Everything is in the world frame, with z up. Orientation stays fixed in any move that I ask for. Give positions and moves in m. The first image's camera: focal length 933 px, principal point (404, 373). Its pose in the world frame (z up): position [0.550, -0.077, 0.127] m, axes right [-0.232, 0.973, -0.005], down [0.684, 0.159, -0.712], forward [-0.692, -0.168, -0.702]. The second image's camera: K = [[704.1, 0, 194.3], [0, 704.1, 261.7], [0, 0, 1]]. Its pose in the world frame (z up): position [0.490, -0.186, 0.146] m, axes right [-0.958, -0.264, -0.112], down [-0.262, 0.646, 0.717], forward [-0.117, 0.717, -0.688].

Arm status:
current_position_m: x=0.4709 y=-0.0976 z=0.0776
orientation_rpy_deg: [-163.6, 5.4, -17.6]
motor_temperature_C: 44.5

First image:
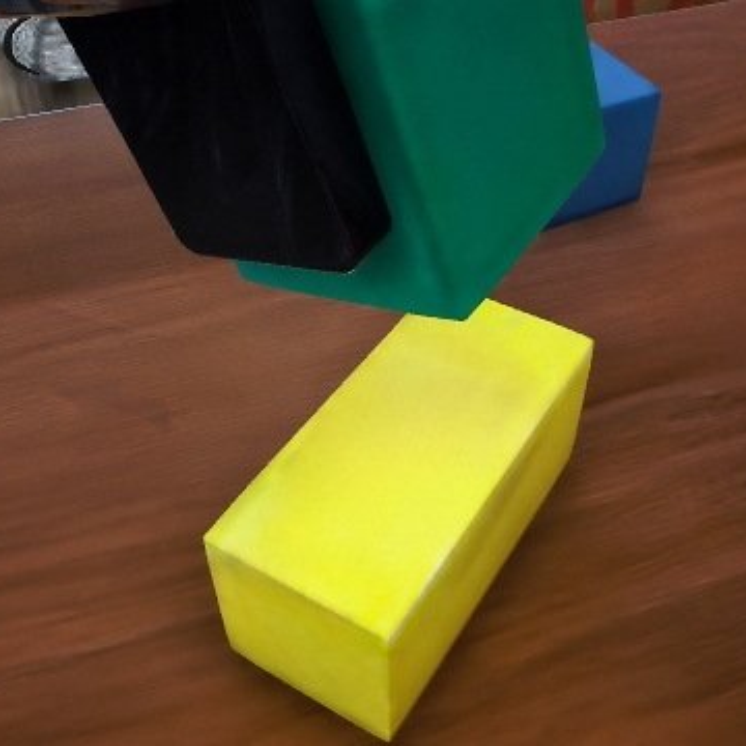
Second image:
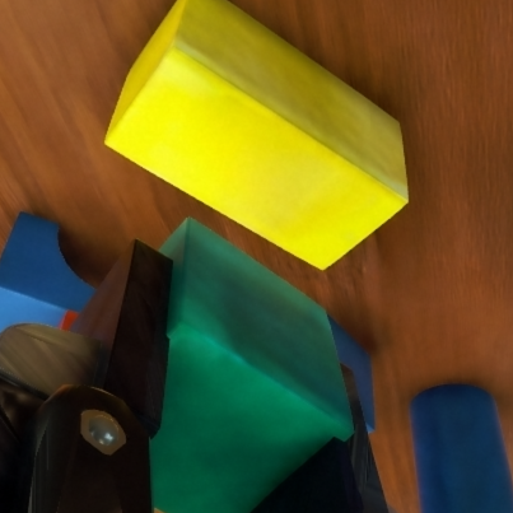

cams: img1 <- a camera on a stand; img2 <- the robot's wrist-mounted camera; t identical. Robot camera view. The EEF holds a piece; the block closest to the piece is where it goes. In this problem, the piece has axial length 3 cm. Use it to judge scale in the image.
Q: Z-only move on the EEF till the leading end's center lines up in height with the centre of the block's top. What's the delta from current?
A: x=0.0000 y=0.0000 z=-0.0400
